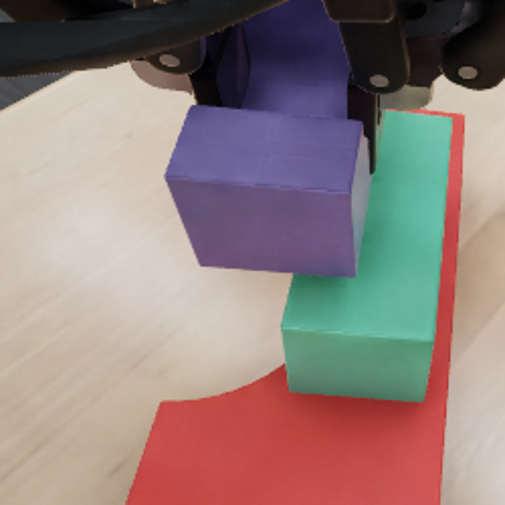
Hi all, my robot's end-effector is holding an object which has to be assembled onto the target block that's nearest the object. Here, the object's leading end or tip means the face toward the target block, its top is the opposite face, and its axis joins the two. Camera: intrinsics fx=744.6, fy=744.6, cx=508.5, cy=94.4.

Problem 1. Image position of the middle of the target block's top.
(378, 206)
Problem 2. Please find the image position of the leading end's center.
(307, 146)
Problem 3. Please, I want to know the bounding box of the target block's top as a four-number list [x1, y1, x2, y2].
[278, 102, 454, 340]
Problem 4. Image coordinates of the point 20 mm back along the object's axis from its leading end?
(302, 99)
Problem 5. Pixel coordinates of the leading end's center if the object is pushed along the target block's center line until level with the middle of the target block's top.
(308, 167)
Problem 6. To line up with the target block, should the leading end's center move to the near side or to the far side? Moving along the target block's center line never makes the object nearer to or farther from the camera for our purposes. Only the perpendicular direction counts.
Near side
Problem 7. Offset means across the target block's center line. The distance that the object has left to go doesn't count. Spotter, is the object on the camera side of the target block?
No
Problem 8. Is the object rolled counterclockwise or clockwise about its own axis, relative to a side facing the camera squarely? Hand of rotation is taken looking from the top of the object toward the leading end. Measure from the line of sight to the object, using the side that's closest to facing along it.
Clockwise
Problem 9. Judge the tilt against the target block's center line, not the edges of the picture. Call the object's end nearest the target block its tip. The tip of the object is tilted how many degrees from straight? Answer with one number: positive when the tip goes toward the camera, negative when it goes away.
-6°
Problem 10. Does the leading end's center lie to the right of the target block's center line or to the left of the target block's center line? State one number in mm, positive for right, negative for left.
-18.6
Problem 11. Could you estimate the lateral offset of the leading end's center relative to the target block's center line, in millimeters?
23.7
